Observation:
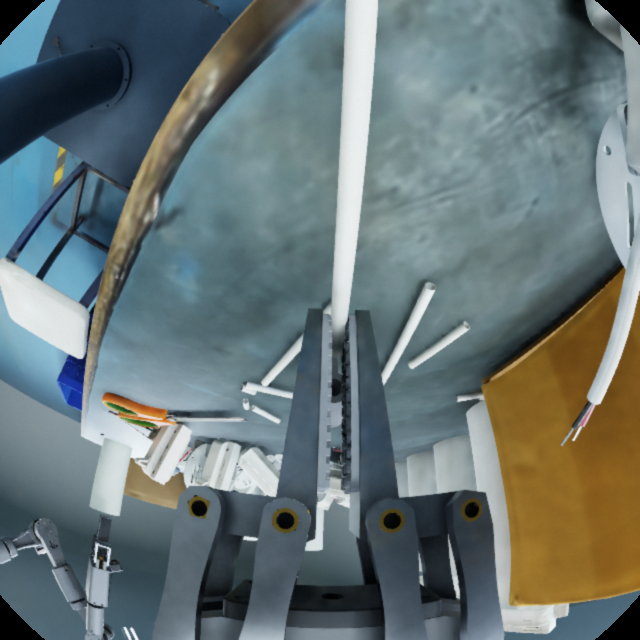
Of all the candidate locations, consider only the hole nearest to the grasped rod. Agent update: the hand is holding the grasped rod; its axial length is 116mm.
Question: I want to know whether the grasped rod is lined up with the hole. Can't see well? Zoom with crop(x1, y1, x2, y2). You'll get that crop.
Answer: crop(250, 280, 410, 440)
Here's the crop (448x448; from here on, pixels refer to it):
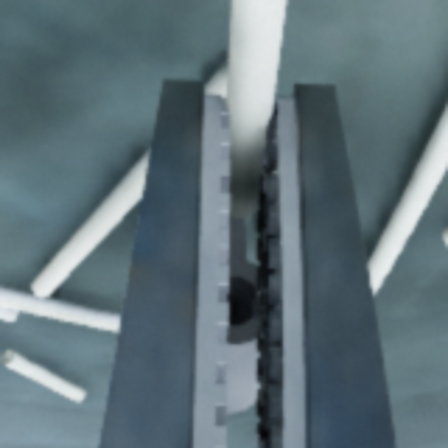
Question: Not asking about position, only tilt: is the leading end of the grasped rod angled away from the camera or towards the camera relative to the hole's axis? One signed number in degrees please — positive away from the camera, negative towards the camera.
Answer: -1
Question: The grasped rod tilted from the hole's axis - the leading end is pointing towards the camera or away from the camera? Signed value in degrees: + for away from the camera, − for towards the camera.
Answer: -1
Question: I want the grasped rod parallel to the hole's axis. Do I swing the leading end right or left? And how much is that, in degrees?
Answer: 1° right
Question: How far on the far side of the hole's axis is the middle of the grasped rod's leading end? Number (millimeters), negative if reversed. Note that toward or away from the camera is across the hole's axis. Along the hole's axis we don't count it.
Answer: -3.6
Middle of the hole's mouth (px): [232, 300]
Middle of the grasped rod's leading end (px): [239, 201]
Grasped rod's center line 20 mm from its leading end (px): [249, 107]
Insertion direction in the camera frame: [0.01, 0.62, 0.79]
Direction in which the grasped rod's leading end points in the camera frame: [-0.01, 0.62, 0.78]
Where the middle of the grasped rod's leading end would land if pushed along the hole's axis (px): [232, 318]
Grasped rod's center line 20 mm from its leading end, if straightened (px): [245, 108]
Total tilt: 1°
